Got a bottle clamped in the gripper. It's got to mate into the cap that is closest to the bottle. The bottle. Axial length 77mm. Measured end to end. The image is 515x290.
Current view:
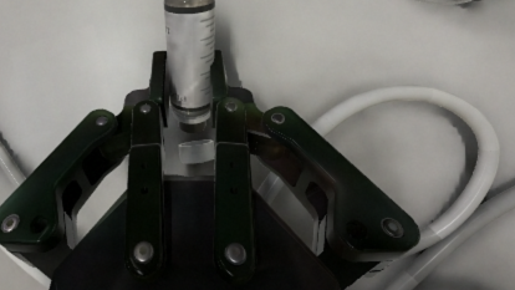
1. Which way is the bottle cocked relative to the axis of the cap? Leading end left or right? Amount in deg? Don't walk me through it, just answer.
left, 6 degrees

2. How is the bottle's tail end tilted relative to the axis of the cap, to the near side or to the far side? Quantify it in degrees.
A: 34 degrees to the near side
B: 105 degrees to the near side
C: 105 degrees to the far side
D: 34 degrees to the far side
A
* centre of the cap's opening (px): [195, 143]
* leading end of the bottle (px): [192, 124]
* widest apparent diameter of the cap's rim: 29 px
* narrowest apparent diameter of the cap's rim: 4 px
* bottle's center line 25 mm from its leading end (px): [191, 88]
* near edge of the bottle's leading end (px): [192, 133]
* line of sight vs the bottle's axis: 52 degrees
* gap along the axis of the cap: 12.1 mm
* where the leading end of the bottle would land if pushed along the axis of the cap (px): [195, 145]
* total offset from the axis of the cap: 9.3 mm
